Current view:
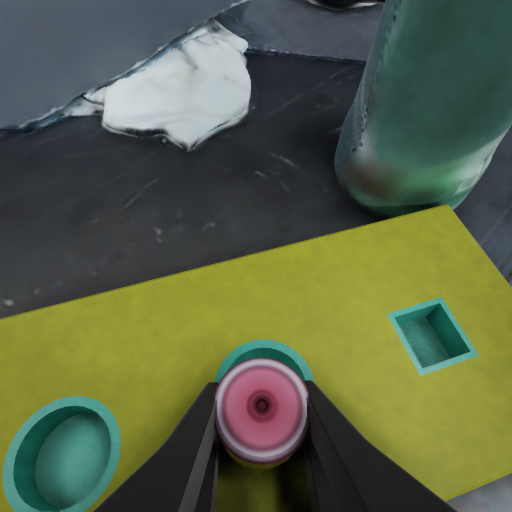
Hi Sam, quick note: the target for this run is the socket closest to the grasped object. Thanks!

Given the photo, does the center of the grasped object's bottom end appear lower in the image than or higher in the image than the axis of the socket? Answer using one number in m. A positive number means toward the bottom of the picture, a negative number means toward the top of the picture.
0.0093
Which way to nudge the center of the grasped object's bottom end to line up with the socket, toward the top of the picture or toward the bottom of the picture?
up
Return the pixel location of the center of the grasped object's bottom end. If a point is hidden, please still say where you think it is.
(260, 419)
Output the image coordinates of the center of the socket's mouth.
(264, 388)
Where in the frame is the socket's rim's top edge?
(264, 347)
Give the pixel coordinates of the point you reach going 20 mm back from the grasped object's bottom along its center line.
(262, 405)
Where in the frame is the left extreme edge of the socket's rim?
(222, 388)
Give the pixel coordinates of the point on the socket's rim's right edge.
(306, 389)
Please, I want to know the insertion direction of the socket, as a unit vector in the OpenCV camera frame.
[-0.02, 0.53, 0.85]
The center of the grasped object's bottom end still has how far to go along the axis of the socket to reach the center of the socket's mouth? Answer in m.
Hard to tell when looking along the axis: roughly 0.0000 to 0.0070 m. A side view would help.
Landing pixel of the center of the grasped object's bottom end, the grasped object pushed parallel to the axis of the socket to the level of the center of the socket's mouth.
(260, 420)
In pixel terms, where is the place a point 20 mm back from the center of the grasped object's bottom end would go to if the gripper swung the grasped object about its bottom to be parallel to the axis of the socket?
(263, 407)
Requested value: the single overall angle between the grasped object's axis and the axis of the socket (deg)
1°
